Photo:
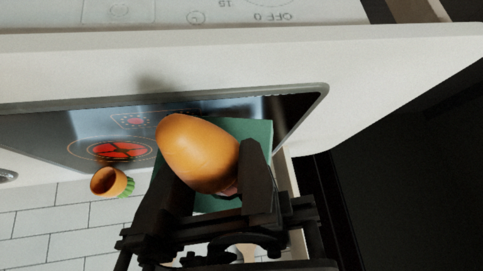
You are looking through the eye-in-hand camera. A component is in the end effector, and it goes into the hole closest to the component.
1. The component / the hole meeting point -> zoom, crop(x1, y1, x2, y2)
crop(140, 80, 310, 250)
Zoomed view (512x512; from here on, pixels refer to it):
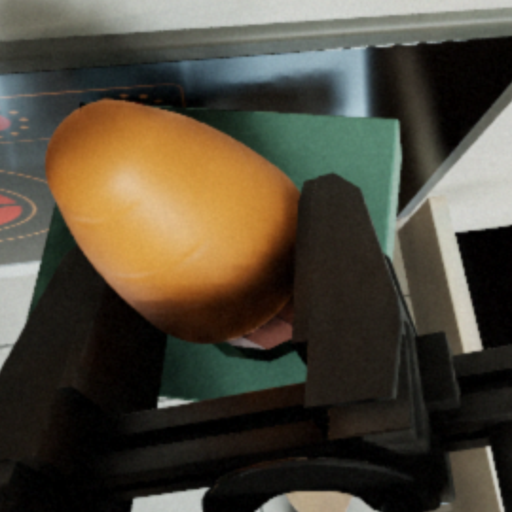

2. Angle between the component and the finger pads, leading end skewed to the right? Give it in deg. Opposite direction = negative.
0

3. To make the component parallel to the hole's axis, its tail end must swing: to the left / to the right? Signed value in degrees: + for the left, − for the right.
-9

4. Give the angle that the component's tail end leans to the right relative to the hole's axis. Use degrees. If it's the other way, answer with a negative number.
-9

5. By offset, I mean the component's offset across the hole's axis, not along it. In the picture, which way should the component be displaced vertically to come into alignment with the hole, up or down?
Up

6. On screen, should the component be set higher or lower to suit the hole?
higher

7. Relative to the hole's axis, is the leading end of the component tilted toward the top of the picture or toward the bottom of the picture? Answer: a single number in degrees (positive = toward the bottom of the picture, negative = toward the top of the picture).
8

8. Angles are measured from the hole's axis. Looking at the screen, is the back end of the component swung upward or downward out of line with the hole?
upward
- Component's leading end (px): [263, 276]
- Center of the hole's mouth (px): [260, 274]
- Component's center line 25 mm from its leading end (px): [215, 237]
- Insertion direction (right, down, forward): [0.16, 0.31, 0.94]
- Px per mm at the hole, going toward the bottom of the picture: 4.4
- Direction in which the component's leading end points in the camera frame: [0.31, 0.43, 0.85]
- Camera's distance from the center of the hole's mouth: 15.0 cm
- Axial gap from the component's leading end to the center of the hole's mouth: 3 mm
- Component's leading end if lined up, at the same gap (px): [257, 272]
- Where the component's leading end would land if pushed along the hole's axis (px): [266, 278]
